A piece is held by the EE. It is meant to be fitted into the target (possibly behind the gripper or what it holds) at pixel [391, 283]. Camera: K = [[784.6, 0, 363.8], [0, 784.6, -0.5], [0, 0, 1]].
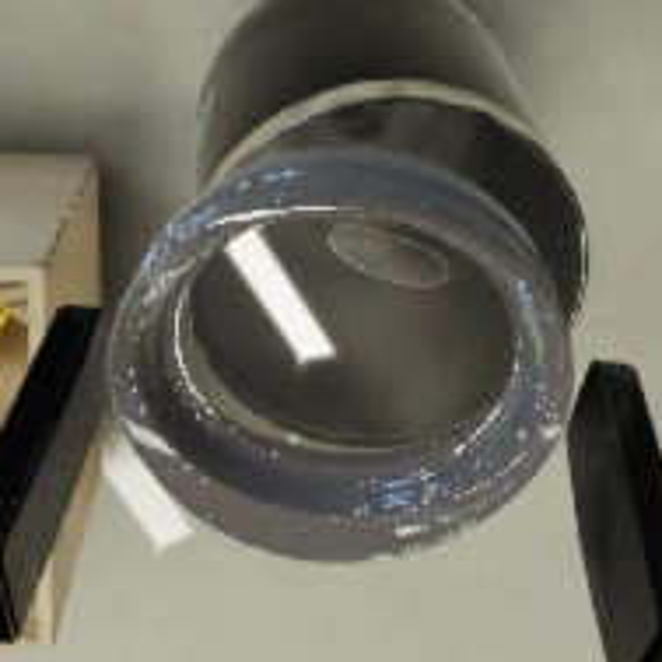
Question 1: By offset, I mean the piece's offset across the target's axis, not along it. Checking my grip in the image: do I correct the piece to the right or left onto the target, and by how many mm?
Right, 9.6 mm
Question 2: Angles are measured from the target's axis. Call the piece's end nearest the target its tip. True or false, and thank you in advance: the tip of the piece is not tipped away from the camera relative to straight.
True
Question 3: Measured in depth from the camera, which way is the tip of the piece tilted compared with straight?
Toward the camera
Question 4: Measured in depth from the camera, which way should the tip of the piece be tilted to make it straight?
Away from the camera
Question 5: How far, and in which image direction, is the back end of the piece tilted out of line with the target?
8° to the left
